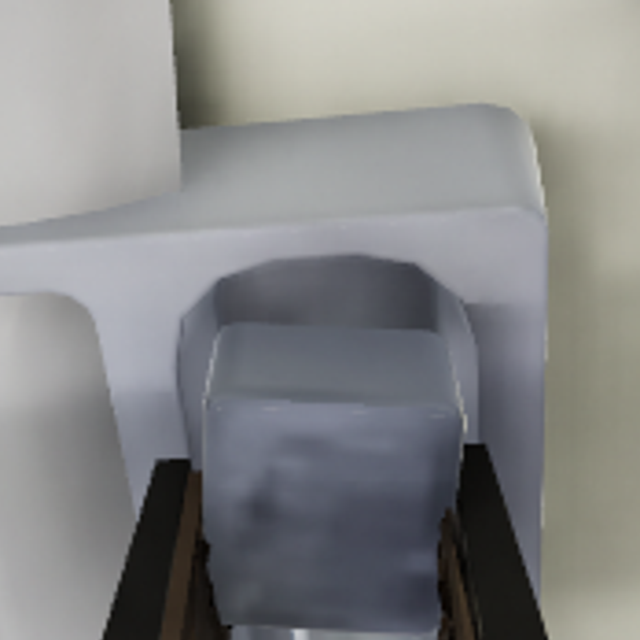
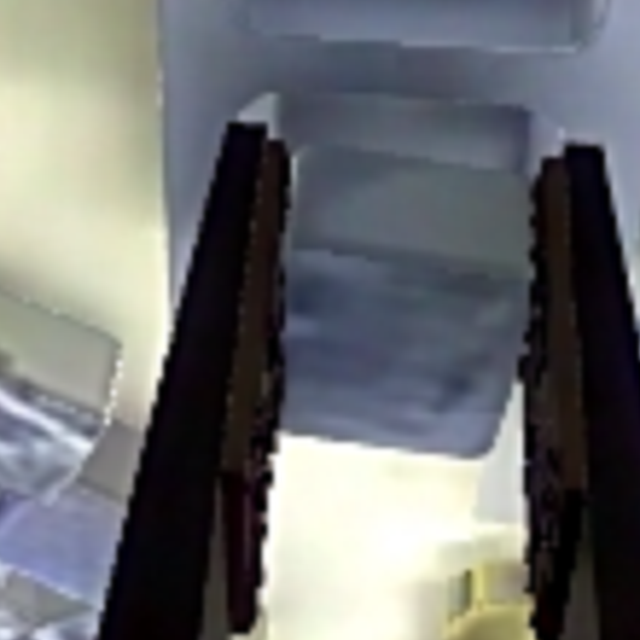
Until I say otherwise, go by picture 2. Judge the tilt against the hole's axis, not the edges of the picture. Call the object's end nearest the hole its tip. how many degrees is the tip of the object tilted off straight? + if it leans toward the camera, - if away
+2.8°
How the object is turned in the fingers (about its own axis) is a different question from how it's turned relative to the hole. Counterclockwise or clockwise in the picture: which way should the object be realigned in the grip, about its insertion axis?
counterclockwise
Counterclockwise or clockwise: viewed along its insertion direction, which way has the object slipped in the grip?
It has slipped clockwise in the grip.
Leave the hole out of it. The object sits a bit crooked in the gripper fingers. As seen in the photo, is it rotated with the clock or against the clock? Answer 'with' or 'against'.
with
